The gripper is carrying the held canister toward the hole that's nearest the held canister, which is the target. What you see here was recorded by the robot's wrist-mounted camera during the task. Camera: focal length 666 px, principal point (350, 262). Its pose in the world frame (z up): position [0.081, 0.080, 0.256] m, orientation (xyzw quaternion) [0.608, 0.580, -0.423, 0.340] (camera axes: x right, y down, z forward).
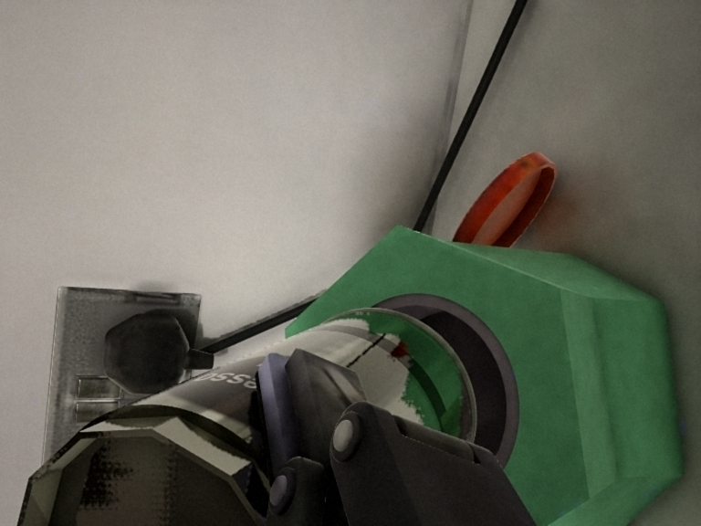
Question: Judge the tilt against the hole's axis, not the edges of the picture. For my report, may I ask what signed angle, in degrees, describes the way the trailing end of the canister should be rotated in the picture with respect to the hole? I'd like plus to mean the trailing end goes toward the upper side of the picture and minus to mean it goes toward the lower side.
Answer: +14°
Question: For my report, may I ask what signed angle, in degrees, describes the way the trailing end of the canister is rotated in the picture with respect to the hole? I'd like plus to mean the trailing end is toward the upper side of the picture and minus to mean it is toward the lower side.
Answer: -14°
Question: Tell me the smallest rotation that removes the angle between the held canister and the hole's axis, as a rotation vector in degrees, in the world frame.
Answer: [10, -10, 7]
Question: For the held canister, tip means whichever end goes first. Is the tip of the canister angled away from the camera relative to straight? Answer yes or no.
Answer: yes
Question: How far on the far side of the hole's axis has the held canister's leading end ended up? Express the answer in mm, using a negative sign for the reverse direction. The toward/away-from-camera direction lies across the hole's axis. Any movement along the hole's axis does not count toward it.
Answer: +1
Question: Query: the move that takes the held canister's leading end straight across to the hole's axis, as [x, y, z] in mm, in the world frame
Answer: [-0.2, 0.6, -0.4]
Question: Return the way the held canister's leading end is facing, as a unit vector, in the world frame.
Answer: [-0.21, -0.66, -0.72]
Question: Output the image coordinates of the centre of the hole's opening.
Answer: (413, 401)
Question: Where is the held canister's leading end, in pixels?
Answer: (378, 406)
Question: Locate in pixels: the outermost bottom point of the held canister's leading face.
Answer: (399, 503)
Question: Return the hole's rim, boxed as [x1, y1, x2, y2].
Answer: [334, 305, 506, 501]
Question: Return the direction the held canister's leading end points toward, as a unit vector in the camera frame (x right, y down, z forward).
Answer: [0.38, -0.09, 0.92]
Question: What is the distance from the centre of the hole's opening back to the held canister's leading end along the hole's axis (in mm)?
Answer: 27
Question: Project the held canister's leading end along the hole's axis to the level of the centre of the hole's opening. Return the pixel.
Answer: (412, 401)
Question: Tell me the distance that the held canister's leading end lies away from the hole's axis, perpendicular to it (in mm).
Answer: 1
